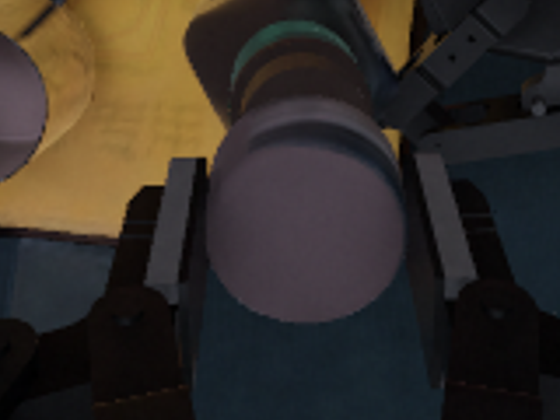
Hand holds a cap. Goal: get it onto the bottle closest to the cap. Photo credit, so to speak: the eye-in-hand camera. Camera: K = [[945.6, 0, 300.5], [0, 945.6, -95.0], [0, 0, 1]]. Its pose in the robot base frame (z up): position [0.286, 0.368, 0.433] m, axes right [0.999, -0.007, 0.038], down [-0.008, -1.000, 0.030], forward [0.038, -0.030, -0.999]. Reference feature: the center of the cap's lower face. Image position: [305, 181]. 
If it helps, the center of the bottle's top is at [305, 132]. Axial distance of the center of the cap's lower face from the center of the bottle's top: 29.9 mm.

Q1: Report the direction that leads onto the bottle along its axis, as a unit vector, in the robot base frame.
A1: [0.00, 0.00, -1.00]

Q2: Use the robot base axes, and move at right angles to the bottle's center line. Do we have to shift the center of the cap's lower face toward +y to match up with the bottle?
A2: yes
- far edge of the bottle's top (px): [315, 198]

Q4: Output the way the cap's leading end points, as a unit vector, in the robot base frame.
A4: [0.02, 0.20, -0.98]
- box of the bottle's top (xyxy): [239, 67, 371, 198]
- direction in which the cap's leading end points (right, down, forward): [-0.02, -0.23, 0.97]
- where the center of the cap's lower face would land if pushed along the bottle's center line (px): [299, 141]

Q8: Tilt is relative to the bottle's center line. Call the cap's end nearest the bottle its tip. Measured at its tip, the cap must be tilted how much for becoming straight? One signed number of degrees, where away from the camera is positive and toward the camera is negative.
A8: +11°

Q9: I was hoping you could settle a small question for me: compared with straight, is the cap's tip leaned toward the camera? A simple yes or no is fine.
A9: Yes
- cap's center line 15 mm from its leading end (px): [306, 221]
